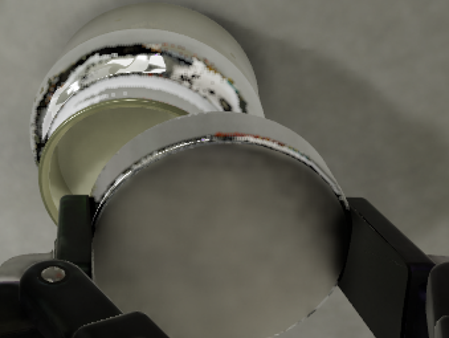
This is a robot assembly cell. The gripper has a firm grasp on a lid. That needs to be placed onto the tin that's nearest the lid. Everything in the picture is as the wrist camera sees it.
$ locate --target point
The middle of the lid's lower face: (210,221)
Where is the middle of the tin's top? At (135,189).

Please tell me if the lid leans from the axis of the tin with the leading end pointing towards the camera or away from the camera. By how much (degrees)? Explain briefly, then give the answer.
Leading end at (210,221)
10 mm back along its center line: (216,247)
If it were straight, that would be at (210,247)
The difference has a component of 0.8 px towards the camera
At about 3.29 px/mm, that's 0.8 / 3.29 = 0.2 mm
Its rear end leans asin(0.2 / 10) = 1° that way, so its leading end points away from the camera
So: away, 1 deg
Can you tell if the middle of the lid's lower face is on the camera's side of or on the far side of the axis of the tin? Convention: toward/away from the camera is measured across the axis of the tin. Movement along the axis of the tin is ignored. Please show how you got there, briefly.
Leading end at (210,221), tin at (135,189)
Gap along the axis ≈ 24.0 mm
Pushed straight on, it lands at (210,170)
Its miss has a component of 28.3 px towards the camera
Scale that way ≈ 2.85 px/mm
Offset = 28.3 / 2.85 = 9.9 mm
So: camera's side
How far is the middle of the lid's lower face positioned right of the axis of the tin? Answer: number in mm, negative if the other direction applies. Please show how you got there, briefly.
Leading end at (210,221), tin at (135,189)
Gap along the axis ≈ 24.0 mm
Pushed straight on, it lands at (210,170)
Its miss has a component of 72.2 px right
Scale that way ≈ 3.44 px/mm
Offset = 72.2 / 3.44 = 21.0 mm
So: 21.0
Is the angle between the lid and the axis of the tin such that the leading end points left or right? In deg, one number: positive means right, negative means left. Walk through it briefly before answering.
Leading end at (210,221)
10 mm back along its center line: (216,247)
If it were straight, that would be at (210,247)
The difference has a component of 6.8 px right
At about 4.24 px/mm, that's 6.8 / 4.24 = 1.6 mm
Its rear end leans asin(1.6 / 10) = 9° that way, so its leading end points left
So: -9
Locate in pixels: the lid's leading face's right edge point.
(335,225)
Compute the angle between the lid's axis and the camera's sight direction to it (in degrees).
38 deg
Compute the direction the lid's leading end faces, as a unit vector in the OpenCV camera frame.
[0.01, -0.42, 0.91]
